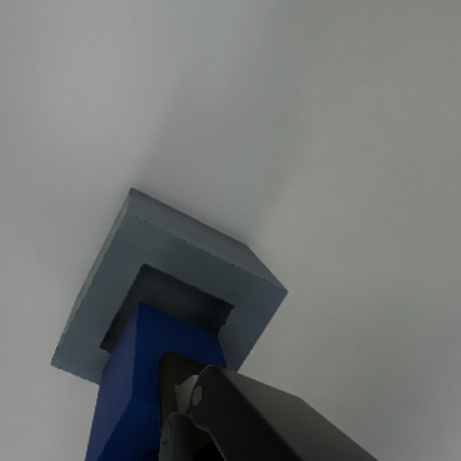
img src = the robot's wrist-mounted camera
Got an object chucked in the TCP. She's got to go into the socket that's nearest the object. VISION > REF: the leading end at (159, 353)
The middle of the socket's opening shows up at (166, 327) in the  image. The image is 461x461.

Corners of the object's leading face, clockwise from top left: (138, 300), (217, 335), (178, 402), (101, 371)
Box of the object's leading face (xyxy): [101, 300, 217, 402]
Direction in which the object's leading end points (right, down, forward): [-0.02, -0.27, 0.96]
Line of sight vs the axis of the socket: 29 deg
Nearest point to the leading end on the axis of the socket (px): (166, 327)
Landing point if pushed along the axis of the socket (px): (159, 353)

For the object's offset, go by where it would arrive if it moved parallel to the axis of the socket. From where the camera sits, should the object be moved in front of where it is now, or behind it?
in front

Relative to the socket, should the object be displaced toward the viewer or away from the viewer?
Toward the viewer

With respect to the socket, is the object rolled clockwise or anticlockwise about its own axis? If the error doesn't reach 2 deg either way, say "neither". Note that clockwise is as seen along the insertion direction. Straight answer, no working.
neither

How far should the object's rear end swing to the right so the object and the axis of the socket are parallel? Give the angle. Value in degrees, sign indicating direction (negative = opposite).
1

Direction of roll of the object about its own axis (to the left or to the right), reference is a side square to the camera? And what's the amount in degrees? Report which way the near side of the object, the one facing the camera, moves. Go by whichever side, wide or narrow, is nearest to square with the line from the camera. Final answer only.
28 deg right
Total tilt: 1 deg
